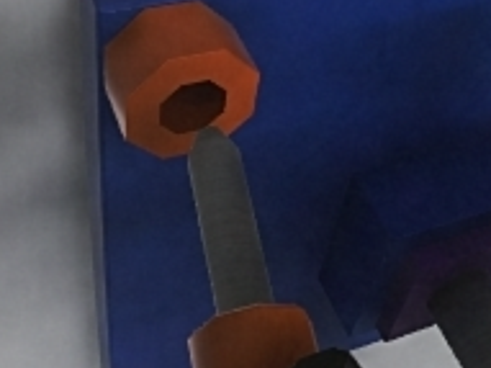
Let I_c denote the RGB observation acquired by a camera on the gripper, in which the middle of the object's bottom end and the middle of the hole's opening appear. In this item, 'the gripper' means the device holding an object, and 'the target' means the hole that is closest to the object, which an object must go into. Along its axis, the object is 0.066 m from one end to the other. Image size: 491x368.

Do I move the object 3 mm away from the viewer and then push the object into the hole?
Not yet. Tilt the object's back end 11.9 degrees to the right and 5.4 degrees toward the viewer, pivoting on its leading end. Then make that move, and slide it straight in.
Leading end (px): (208, 131)
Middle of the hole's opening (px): (193, 107)
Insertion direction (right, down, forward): [-0.36, -0.71, 0.60]
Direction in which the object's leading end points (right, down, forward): [-0.19, -0.83, 0.52]
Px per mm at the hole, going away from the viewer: 4.6
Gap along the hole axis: 7 mm
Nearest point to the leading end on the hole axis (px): (211, 145)
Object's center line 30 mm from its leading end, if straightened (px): (298, 317)
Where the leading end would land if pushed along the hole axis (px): (190, 94)
